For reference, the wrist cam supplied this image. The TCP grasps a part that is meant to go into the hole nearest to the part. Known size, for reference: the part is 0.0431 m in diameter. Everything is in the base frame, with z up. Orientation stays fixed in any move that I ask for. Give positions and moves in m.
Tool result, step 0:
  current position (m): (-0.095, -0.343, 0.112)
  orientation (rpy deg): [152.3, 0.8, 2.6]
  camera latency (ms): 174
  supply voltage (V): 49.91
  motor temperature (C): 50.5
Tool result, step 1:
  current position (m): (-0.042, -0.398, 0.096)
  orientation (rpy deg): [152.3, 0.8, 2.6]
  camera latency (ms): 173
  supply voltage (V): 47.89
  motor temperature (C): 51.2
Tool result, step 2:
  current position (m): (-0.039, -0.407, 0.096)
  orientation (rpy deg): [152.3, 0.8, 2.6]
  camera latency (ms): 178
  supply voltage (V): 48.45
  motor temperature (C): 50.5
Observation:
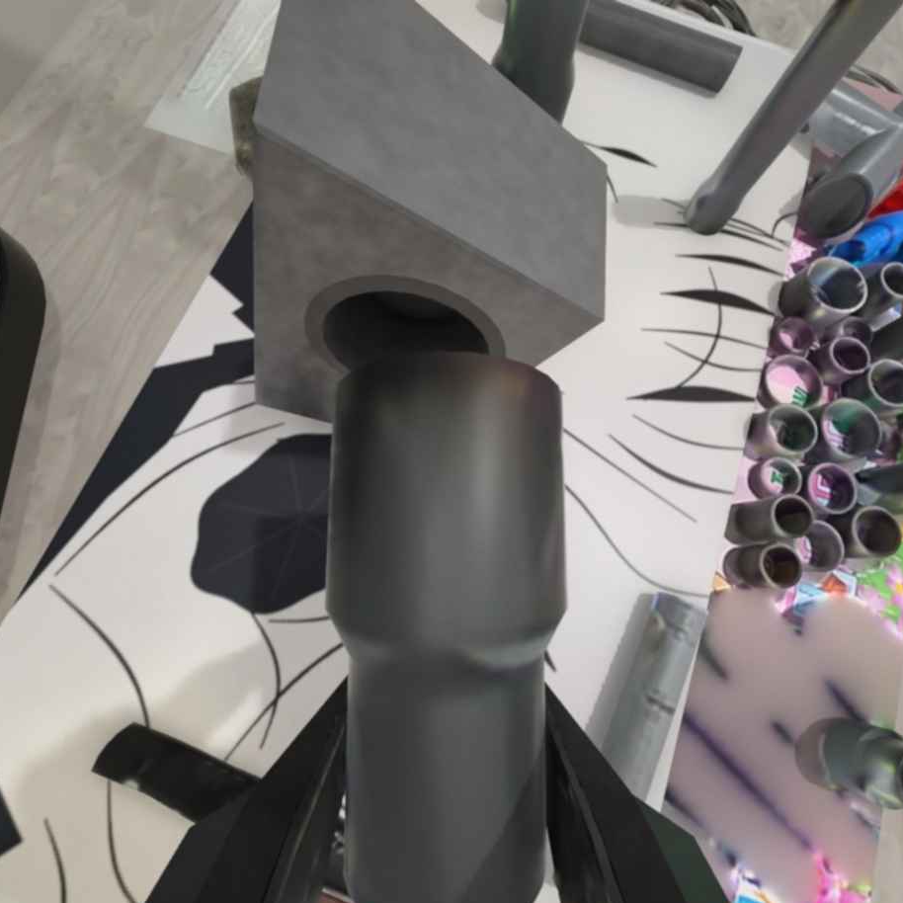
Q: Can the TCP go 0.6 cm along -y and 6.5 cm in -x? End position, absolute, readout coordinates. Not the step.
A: (-0.104, -0.413, 0.096)
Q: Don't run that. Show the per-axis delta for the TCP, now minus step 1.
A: (0.003, -0.009, 0.000)
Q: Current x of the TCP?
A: -0.039 m
